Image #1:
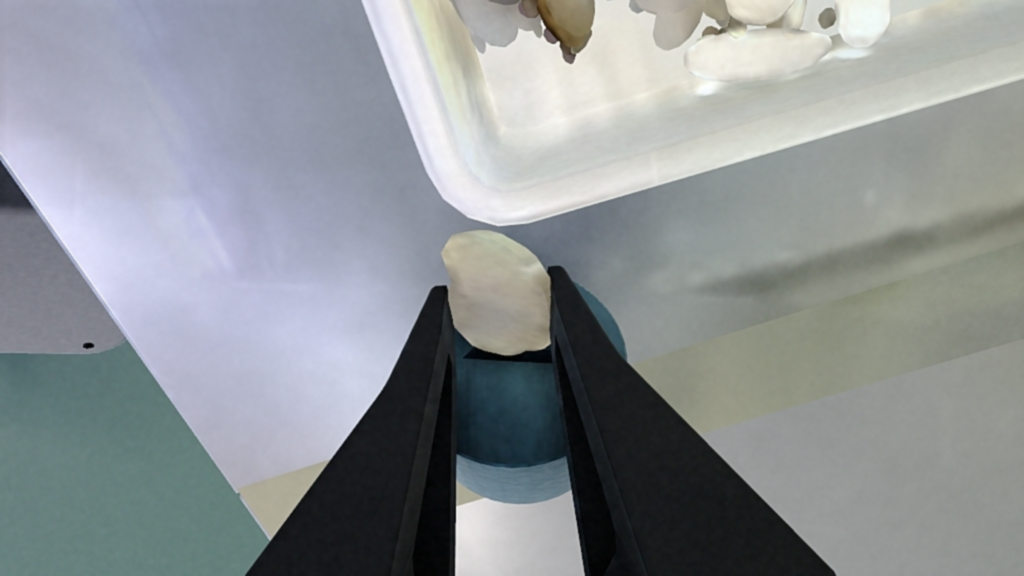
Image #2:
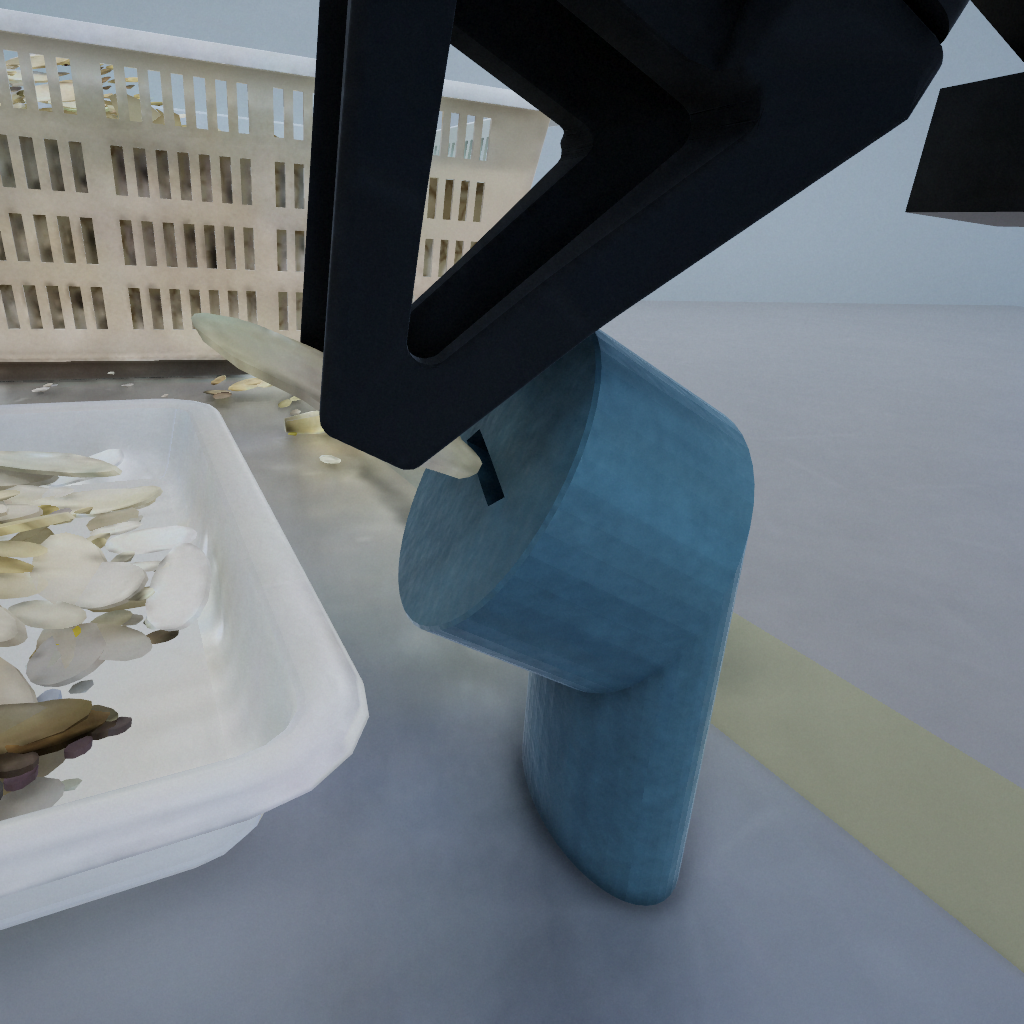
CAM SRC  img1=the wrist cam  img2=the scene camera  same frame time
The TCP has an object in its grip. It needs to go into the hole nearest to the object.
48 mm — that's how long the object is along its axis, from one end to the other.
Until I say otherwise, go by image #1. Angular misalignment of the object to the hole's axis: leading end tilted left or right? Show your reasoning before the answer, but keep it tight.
Leading end at (514, 352)
30 mm back along its center line: (494, 285)
If it were straight, that would be at (506, 284)
The difference has a component of 12.7 px left
At about 4.67 px/mm, that's 12.7 / 4.67 = 2.7 mm
Its back end leans asin(2.7 / 30) = 5° that way, so its leading end points right
Answer: Right
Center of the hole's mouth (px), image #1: (514, 354)
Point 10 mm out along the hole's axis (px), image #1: (512, 335)
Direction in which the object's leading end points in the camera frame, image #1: [0.15, 0.58, 0.80]
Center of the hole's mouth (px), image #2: (483, 465)
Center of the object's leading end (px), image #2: (477, 462)
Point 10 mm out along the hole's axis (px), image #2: (433, 439)
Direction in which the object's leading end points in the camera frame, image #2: [0.78, 0.37, 0.51]
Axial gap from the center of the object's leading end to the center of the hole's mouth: 1.3 mm
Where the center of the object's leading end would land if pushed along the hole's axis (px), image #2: (483, 465)
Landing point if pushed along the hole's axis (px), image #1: (514, 354)
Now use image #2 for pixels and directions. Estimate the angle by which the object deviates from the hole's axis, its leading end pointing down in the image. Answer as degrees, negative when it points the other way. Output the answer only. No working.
-1
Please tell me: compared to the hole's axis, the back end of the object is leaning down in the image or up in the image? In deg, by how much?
1° down
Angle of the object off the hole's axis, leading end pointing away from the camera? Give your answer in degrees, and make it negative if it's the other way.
5
